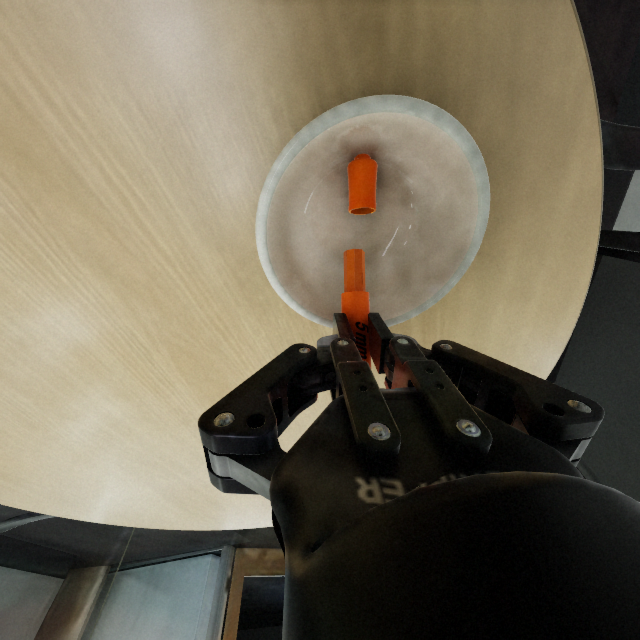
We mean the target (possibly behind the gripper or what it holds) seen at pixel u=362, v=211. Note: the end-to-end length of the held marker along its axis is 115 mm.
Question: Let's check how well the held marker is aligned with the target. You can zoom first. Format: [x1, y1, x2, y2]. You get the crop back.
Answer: [260, 140, 420, 300]
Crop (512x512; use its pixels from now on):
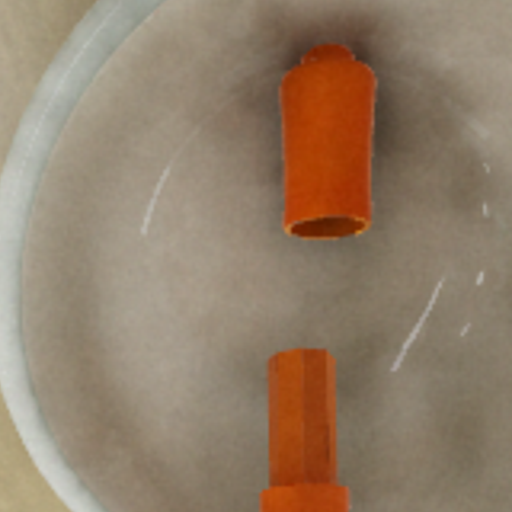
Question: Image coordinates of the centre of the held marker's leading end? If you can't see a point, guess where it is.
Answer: (300,358)
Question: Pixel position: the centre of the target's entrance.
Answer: (327,227)
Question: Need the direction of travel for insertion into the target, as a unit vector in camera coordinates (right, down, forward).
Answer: [-0.02, -0.99, -0.12]
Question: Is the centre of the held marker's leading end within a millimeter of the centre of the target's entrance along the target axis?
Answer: no
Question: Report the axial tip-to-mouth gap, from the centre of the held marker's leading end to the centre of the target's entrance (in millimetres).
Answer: 26 mm
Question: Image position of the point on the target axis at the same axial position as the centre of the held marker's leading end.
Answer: (327,359)
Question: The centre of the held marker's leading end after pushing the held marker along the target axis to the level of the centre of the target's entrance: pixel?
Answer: (300,226)
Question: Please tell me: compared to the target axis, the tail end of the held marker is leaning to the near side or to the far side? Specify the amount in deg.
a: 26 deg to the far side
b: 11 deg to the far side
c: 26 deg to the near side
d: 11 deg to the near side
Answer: d
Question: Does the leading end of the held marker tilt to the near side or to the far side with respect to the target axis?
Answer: far side
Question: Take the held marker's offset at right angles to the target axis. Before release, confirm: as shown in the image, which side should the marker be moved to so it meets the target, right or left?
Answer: Right
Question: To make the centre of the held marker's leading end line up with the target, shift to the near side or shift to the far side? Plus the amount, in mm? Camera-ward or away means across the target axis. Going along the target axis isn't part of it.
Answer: Hard to tell from this view: probably between 5 mm to the near side and 6 mm to the far side. A closer look or another angle would help.
